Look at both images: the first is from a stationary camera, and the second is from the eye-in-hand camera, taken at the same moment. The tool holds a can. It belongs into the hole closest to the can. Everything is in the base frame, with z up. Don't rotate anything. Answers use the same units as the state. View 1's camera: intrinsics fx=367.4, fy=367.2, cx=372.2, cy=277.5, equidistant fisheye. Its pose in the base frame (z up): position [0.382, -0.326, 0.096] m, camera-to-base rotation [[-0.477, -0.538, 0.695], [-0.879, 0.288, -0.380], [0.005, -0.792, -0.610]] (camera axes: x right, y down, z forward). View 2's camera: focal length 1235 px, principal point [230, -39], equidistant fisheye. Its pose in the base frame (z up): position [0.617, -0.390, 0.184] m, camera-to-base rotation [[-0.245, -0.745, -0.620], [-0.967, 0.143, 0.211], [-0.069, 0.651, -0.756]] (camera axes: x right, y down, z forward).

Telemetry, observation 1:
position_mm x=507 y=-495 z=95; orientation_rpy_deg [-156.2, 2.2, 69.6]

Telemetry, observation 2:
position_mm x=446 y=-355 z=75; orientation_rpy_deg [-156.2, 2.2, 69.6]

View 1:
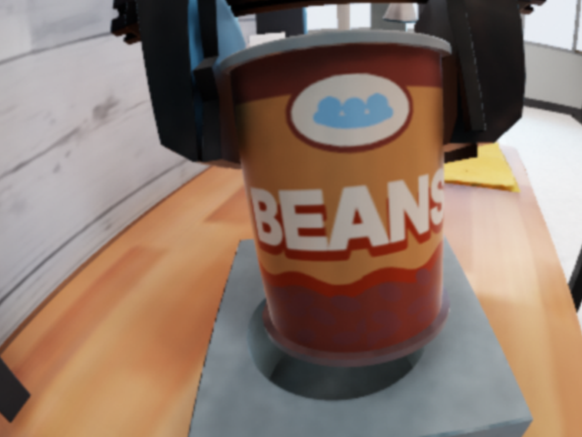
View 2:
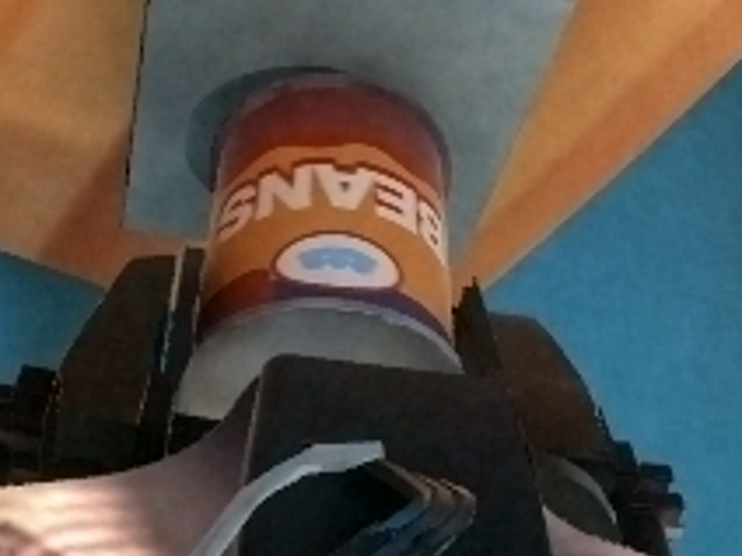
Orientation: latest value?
[-156.2, 2.2, 69.6]

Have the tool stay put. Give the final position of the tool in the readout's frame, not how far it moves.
x=446 y=-355 z=75

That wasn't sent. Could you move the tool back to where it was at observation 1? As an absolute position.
x=507 y=-495 z=95

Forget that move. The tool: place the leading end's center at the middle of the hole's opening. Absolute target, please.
x=447 y=-350 z=70
